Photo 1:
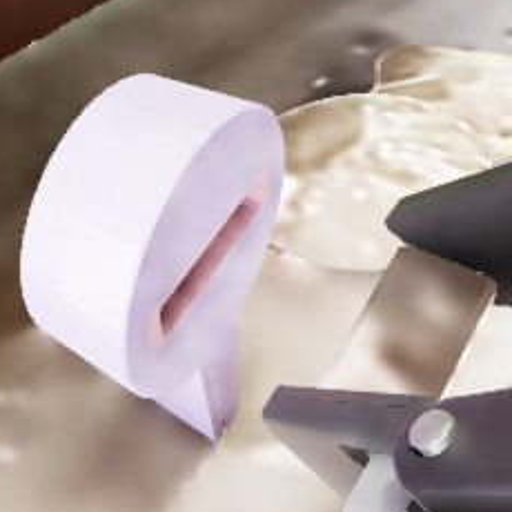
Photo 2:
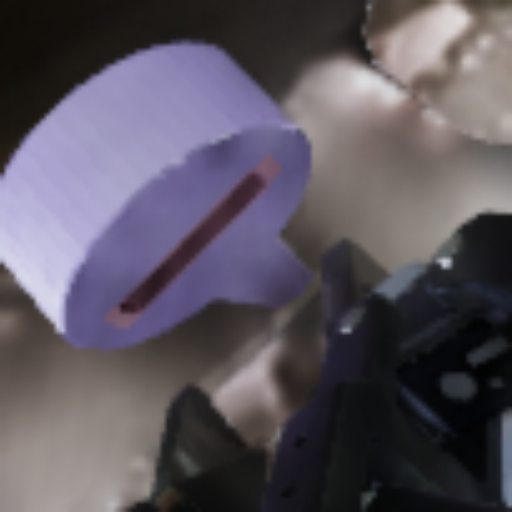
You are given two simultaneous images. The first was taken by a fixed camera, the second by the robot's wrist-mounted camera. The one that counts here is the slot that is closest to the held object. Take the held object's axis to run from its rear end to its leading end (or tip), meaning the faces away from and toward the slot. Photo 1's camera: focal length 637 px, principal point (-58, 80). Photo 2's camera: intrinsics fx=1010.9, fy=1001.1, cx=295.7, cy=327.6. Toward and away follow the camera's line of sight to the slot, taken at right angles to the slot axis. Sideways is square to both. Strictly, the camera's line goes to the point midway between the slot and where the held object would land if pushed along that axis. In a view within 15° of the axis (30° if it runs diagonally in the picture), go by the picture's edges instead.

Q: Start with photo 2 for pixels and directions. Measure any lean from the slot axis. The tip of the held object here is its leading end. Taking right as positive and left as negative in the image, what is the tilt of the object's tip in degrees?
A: 2°
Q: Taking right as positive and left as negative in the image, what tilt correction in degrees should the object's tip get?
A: -2°
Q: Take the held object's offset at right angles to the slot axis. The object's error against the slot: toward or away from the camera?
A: Away
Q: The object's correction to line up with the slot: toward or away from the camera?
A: Toward
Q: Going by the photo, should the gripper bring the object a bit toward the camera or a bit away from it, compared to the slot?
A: A bit toward the camera, 3.6 mm.
